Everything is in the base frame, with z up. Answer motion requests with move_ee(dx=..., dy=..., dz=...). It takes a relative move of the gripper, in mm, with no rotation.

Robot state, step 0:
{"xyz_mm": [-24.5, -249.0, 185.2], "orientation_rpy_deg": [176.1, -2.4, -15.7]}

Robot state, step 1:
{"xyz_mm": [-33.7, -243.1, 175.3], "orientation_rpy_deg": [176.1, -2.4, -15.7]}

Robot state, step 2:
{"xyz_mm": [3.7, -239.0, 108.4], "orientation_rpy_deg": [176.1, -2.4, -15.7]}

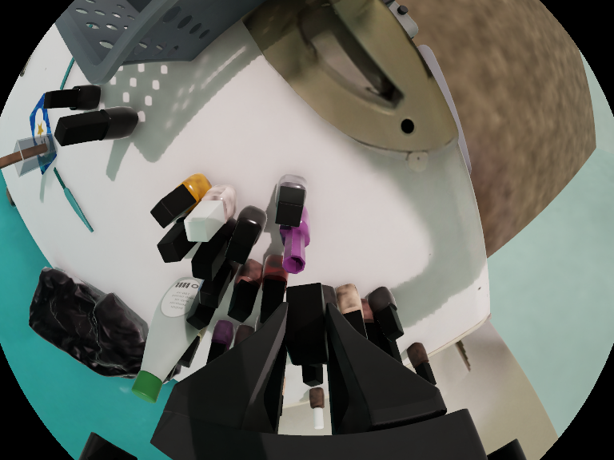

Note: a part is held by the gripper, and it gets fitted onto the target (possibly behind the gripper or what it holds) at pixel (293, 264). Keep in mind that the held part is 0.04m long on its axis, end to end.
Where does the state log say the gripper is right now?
[3.7, -239.0, 108.4]

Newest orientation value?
[176.1, -2.4, -15.7]

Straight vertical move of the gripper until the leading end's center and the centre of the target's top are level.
move_ee(dx=0.0, dy=0.0, dz=-24.8)

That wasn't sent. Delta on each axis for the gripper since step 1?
[37.4, 4.1, -66.9]
